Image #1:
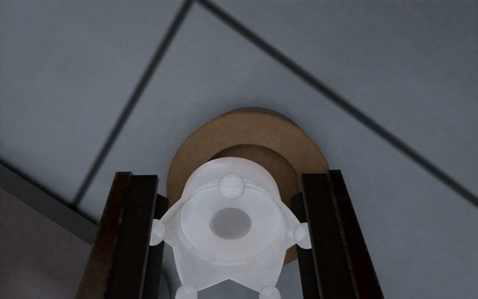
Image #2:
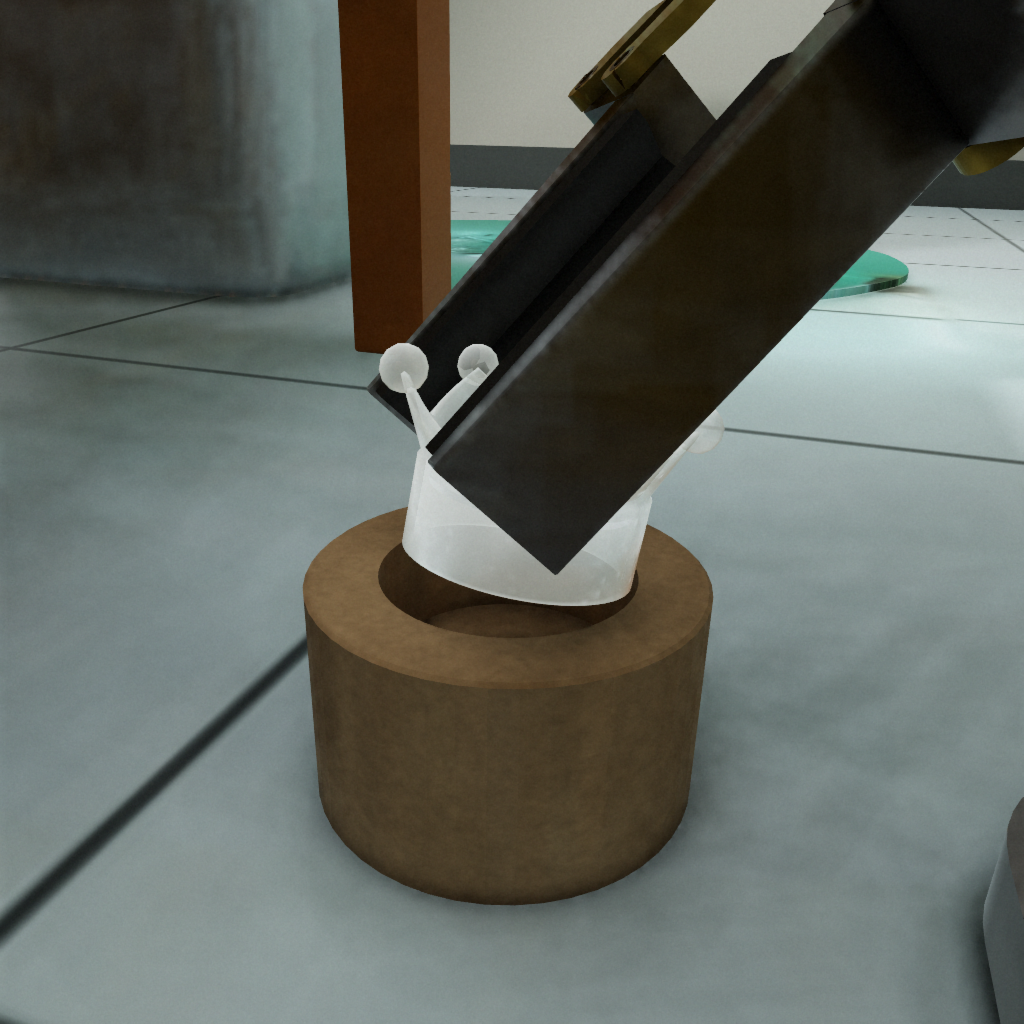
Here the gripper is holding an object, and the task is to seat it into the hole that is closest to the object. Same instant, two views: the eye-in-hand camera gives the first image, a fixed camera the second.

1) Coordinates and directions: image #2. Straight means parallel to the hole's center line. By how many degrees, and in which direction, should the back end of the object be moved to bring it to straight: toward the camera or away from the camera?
8°, toward the camera
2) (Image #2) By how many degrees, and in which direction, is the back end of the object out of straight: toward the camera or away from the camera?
8°, away from the camera
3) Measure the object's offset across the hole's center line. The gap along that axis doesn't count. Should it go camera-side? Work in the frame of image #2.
No.
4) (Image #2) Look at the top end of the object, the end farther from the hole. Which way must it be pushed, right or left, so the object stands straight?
Left
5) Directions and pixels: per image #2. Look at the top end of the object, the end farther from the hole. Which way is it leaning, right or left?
Right
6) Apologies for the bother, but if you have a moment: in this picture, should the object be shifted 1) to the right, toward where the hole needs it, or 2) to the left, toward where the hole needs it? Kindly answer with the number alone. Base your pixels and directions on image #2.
2
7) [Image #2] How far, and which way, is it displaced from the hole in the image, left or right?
1.4 mm right
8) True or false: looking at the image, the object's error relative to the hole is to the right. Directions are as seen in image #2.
True
